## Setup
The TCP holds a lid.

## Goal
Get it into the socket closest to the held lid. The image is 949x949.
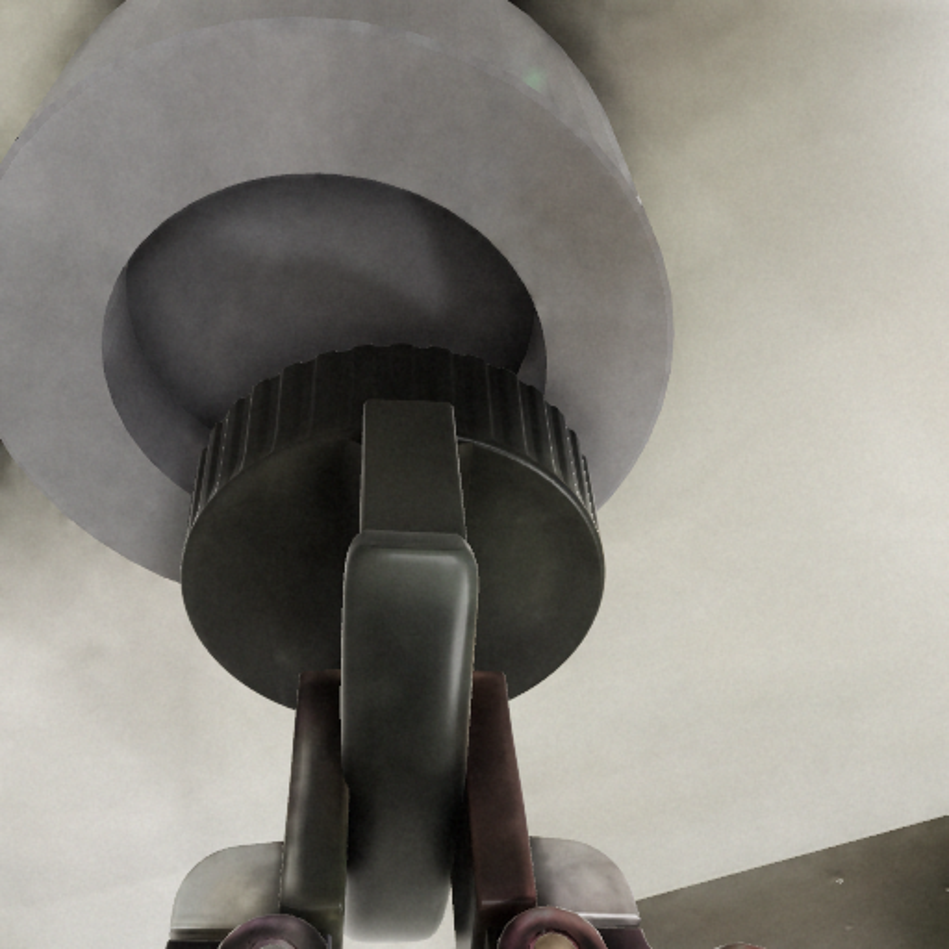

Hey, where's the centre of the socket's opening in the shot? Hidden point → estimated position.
(328, 380)
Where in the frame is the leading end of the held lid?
(395, 508)
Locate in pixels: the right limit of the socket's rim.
(545, 389)
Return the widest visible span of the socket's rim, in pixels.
446 px
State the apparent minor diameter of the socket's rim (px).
362 px
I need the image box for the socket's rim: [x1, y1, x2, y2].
[102, 175, 546, 537]
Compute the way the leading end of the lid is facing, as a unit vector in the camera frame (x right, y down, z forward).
[-0.07, -0.63, 0.77]
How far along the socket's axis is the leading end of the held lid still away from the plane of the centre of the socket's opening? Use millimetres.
2 mm
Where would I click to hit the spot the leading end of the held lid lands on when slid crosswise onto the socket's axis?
(328, 387)
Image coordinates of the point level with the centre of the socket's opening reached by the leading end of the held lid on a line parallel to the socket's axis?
(395, 501)
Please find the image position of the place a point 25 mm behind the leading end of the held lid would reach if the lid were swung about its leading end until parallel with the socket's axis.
(395, 614)
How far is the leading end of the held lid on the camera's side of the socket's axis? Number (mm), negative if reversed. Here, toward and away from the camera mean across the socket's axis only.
-26
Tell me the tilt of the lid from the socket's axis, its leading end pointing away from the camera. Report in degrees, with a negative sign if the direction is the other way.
+1
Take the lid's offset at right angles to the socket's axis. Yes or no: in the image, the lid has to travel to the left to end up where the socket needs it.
Yes
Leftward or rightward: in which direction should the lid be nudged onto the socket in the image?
Leftward
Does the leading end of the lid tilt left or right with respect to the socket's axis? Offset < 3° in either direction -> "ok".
ok
